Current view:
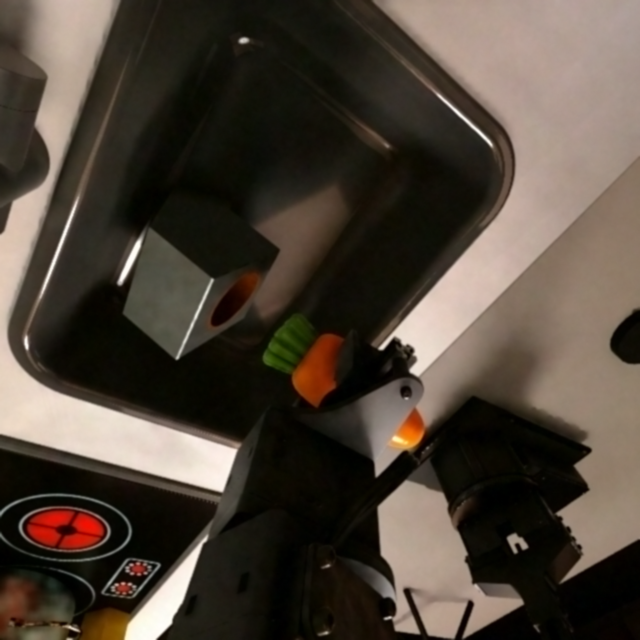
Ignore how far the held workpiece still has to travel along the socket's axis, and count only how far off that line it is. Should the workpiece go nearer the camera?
No
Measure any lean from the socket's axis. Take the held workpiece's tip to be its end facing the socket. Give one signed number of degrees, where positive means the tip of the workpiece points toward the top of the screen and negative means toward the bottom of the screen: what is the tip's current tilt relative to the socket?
-3
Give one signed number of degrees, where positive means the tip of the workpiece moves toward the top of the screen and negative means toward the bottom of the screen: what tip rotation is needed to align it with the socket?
3
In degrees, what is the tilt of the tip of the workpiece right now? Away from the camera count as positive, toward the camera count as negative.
-4°
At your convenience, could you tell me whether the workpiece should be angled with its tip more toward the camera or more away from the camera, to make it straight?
Away
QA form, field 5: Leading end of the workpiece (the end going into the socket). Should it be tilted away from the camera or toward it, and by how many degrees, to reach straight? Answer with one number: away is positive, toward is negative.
4°
